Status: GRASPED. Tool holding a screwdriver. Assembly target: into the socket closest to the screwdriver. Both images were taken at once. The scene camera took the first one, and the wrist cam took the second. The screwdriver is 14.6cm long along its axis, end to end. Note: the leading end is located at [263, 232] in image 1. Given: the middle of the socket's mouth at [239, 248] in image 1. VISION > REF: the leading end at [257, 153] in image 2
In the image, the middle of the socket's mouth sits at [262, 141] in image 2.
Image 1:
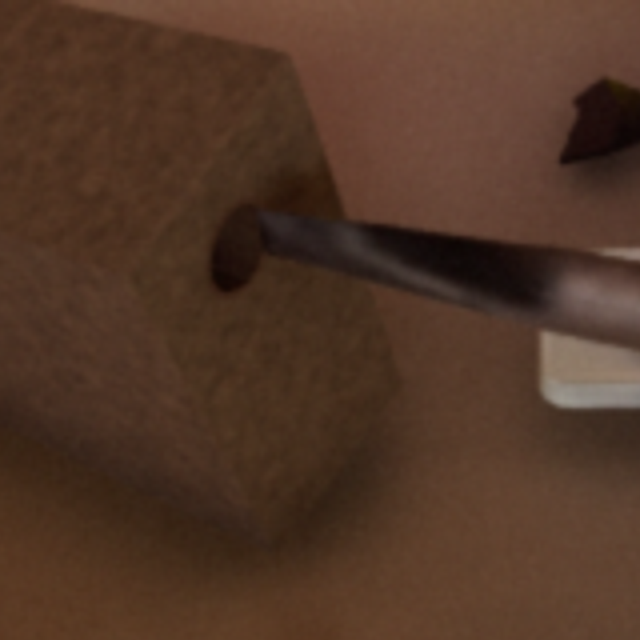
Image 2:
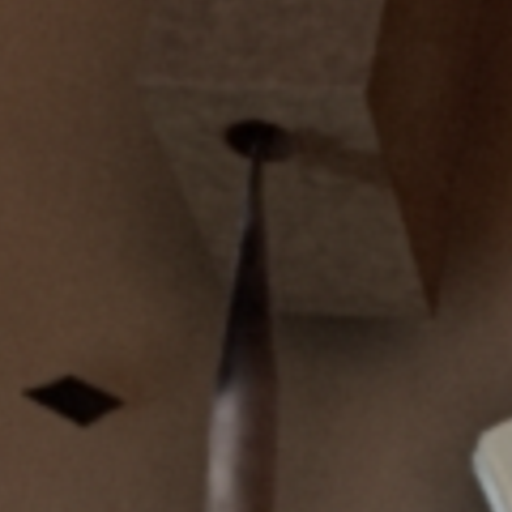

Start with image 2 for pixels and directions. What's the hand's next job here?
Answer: Tilt the screwdriver's rear end 9° left, pivoting on its leading end. Shift the screwdriver 2.0 mm away from the camera. Then push it straight in.

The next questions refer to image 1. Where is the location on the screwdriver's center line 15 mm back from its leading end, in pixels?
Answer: [482, 275]

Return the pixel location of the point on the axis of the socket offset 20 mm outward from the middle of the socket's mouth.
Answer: [502, 334]

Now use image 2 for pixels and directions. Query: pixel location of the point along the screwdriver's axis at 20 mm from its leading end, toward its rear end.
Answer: [246, 400]

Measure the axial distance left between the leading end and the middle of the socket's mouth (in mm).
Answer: 2.3 mm

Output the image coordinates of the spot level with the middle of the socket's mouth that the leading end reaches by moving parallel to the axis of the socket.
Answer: [263, 128]

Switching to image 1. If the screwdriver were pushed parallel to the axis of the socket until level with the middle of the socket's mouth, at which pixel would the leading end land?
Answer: [235, 223]

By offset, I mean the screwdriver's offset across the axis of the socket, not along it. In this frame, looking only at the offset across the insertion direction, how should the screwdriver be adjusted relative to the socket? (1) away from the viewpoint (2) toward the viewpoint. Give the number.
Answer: 1

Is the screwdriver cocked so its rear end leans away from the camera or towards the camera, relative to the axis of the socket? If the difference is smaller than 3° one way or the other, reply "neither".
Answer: Away

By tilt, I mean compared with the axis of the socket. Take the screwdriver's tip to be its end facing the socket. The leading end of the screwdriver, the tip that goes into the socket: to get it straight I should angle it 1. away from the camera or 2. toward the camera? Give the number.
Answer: 1
